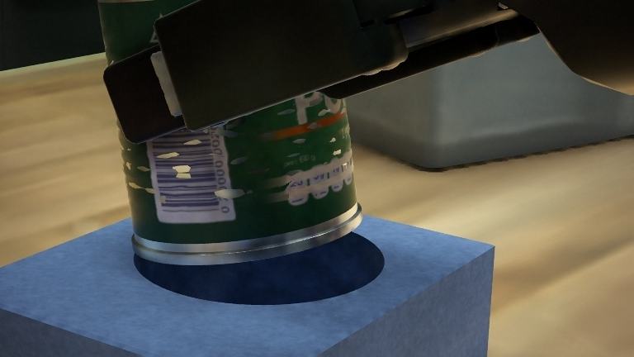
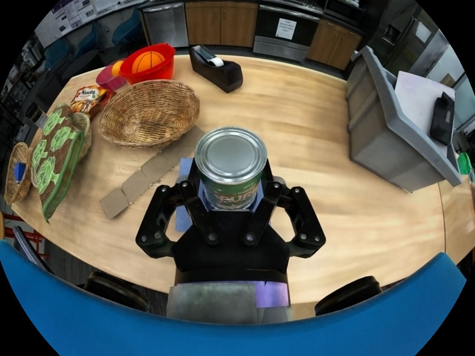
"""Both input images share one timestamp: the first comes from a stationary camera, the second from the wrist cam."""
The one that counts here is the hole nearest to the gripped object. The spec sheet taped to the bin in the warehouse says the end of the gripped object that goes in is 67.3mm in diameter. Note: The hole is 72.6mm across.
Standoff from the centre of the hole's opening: 7 mm
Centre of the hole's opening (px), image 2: (229, 193)
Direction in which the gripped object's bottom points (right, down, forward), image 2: [-0.04, 0.51, 0.86]
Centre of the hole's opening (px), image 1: (259, 256)
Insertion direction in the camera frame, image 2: [-0.05, 0.35, 0.93]
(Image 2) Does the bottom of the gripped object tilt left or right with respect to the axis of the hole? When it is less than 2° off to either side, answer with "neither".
neither
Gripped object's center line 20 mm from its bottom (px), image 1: (238, 164)
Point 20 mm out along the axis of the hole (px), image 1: (260, 190)
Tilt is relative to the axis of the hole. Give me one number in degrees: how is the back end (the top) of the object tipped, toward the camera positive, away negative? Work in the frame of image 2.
-10°
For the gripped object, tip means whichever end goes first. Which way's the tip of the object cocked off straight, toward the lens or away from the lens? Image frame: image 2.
Toward
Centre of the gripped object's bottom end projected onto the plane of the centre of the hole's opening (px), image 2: (230, 190)
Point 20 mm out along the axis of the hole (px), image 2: (230, 189)
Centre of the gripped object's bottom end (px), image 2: (230, 188)
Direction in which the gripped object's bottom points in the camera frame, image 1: [0.12, 0.97, 0.21]
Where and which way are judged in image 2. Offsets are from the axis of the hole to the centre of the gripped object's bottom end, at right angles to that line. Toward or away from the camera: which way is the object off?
Away from the camera
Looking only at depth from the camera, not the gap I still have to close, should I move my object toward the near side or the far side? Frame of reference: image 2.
Toward the near side.
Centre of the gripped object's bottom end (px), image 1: (248, 231)
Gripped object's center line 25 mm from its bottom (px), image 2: (230, 178)
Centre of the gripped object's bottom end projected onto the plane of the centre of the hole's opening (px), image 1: (247, 252)
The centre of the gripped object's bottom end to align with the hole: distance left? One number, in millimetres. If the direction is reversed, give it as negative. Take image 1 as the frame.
-3
